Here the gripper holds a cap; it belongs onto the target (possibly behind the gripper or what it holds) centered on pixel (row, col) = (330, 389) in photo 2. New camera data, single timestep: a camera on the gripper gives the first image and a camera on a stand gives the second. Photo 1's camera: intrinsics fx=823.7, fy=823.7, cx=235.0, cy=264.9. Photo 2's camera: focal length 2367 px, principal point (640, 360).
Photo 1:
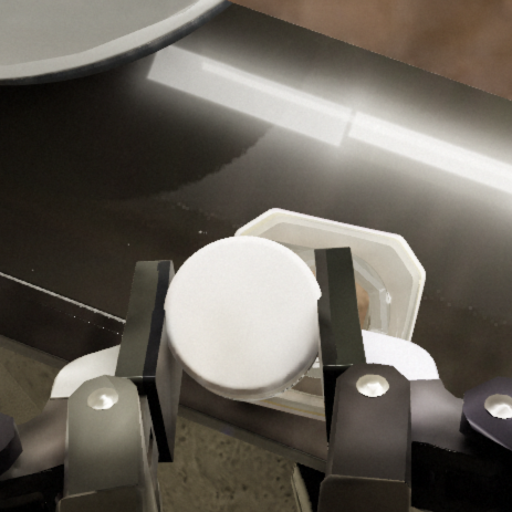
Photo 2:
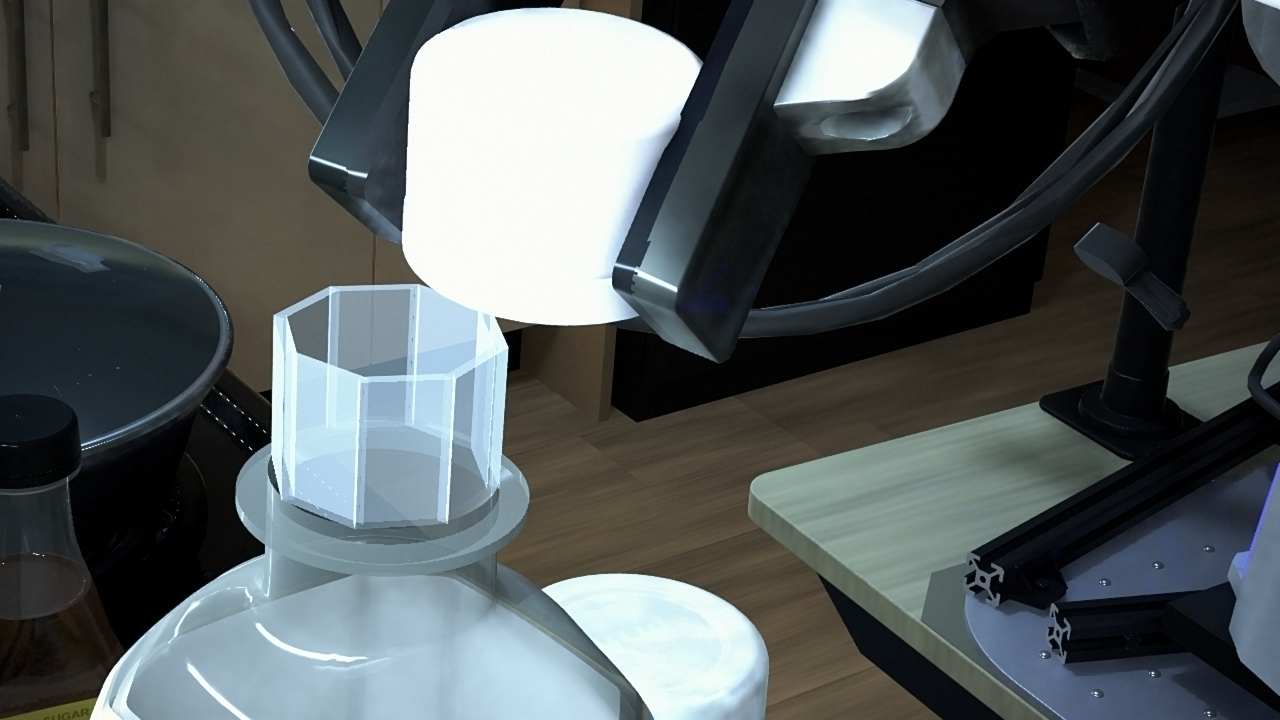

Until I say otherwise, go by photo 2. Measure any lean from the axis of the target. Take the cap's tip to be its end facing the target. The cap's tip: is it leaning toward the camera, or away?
away
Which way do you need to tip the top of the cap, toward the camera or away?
away
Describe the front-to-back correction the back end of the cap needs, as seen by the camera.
Leaning away from the camera
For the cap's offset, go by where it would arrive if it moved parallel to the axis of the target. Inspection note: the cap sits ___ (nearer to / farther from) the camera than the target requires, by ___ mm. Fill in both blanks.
Nearer to, 9 mm
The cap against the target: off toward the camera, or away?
toward the camera
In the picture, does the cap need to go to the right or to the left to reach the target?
It needs to go to the left.
